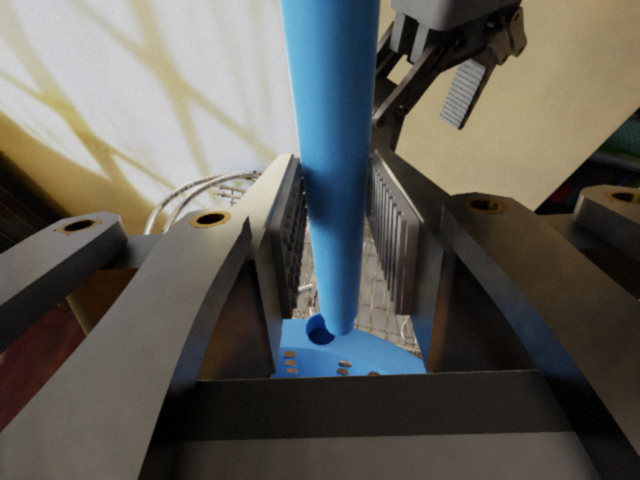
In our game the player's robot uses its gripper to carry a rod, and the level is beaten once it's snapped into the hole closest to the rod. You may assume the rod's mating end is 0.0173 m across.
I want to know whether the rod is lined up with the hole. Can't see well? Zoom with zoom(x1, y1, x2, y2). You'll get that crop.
zoom(290, 260, 410, 380)
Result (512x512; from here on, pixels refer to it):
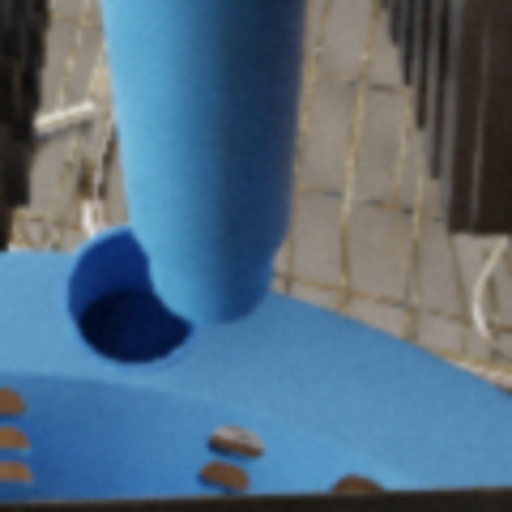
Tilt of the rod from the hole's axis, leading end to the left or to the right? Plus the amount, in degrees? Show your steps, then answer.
Leading end at (212, 268)
50 mm back along its center line: (206, 68)
If it were straight, that would be at (246, 118)
The difference has a component of 47.5 px to the left
At about 9.13 px/mm, that's 47.5 / 9.13 = 5.2 mm
Its top leans asin(5.2 / 50) = 6° that way, so its leading end points to the right
So: 6° right
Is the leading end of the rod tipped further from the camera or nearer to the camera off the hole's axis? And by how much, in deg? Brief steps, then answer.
If it were straight, the rod would be seen about 19° from end-on
It's seen about 25° from end-on
Its top leans 25 - 19 = 6° further from the camera, so its leading end points nearer to the camera
So: 6° nearer
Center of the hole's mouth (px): (135, 296)
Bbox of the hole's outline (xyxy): [69, 233, 200, 363]
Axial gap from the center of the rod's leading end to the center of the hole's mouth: 13.1 mm
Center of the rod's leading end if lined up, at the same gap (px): (137, 267)
